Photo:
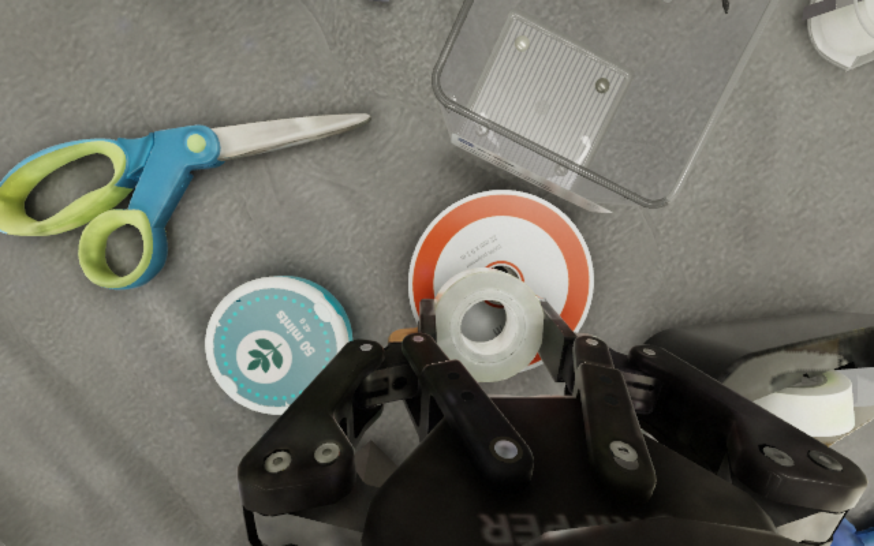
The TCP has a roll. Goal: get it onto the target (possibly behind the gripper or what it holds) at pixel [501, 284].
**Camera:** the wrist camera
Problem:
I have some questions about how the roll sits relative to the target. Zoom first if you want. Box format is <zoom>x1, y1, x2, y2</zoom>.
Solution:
<zoom>260, 90, 660, 490</zoom>
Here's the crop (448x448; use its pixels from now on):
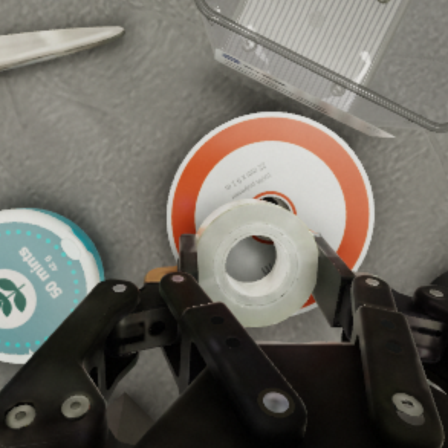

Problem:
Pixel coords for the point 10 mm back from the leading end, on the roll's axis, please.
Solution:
(256, 258)

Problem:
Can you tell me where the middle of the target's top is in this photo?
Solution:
(270, 218)

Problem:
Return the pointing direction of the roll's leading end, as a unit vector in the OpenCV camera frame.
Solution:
[-0.04, -0.11, 0.99]

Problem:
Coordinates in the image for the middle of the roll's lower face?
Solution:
(252, 253)

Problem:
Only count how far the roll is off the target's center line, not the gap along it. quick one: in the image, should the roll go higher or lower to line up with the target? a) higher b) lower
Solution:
a

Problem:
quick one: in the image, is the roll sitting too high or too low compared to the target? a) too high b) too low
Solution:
b

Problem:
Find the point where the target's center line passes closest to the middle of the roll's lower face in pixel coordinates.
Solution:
(273, 219)

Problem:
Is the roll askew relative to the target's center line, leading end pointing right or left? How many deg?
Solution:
0°

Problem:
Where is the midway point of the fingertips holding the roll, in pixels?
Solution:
(249, 251)

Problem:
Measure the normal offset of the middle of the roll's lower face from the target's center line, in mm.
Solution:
18.6
